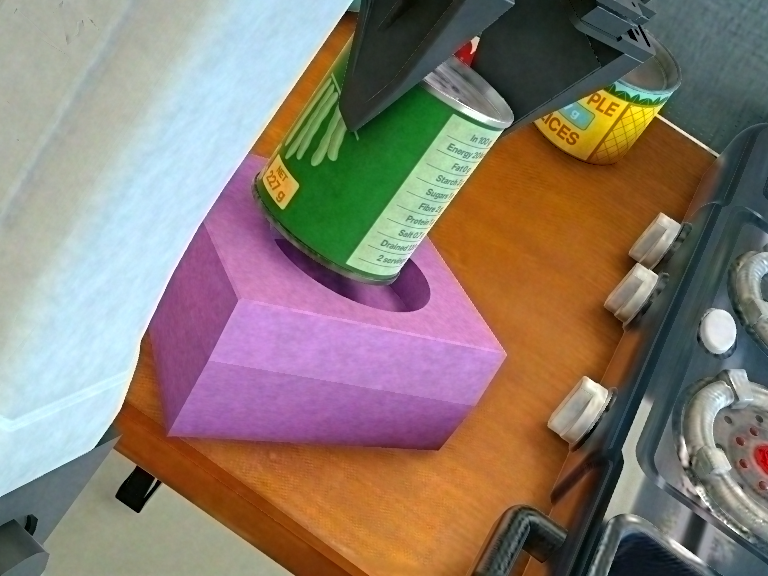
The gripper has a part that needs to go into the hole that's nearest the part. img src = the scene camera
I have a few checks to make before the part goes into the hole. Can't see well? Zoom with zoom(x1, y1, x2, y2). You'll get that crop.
zoom(60, 0, 490, 430)
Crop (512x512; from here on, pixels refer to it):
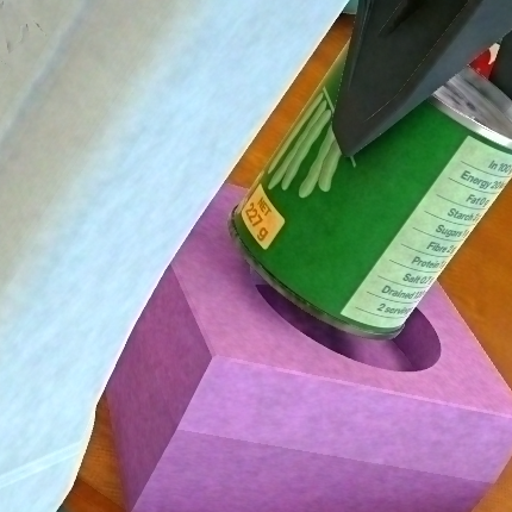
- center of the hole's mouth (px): (347, 306)
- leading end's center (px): (315, 272)
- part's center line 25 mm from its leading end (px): (356, 214)
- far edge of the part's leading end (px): (332, 243)
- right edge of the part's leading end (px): (400, 331)
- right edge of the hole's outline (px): (440, 356)
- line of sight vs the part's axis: 70°
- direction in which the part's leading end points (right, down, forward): [-0.56, 0.75, 0.36]
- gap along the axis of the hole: 6 mm
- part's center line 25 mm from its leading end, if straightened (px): (348, 210)
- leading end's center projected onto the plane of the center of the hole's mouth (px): (308, 286)

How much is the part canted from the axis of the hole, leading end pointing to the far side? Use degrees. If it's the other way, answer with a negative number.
-3

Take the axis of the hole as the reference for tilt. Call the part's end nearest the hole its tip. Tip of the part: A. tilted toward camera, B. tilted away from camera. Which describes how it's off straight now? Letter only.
A
